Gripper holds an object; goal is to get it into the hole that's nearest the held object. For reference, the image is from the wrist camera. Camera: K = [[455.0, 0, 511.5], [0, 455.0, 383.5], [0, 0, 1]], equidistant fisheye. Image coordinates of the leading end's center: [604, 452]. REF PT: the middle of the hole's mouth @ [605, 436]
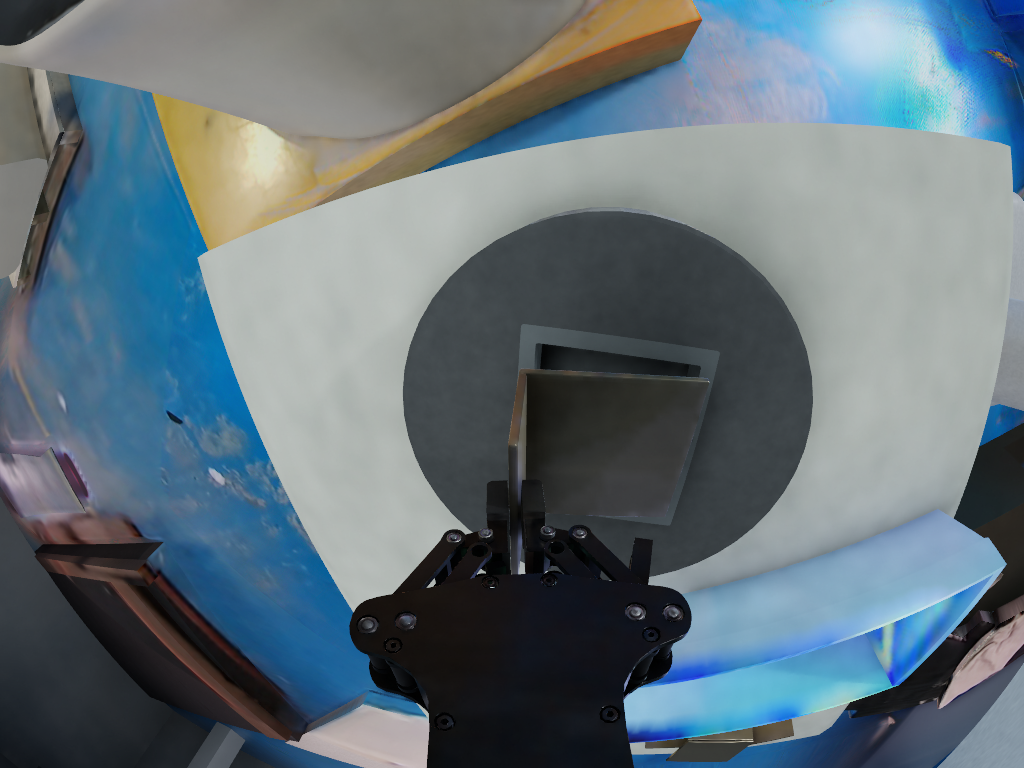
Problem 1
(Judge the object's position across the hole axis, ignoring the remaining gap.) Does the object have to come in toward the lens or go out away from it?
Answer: out
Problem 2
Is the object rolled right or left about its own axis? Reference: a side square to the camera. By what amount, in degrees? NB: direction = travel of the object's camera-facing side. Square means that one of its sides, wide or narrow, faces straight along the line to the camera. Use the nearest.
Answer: Right, 10.1 deg
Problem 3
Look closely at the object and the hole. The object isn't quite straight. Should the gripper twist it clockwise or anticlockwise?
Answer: clockwise
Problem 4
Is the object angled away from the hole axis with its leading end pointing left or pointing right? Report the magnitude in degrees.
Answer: Left, 5.7 deg
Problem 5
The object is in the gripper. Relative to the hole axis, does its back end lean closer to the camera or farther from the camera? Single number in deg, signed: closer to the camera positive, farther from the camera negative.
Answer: -11.6
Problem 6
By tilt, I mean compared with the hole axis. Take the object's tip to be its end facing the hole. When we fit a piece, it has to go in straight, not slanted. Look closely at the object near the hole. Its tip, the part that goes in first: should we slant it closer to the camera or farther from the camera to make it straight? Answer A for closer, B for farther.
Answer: B
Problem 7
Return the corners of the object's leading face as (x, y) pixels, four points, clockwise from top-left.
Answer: [519, 367], [708, 377], [664, 513], [519, 507]
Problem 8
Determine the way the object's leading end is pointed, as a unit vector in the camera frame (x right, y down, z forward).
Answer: [0.10, -0.59, 0.80]
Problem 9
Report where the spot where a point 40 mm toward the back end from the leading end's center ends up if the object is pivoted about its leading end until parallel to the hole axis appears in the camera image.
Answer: [599, 515]
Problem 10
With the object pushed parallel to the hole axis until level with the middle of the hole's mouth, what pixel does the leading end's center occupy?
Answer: [606, 419]
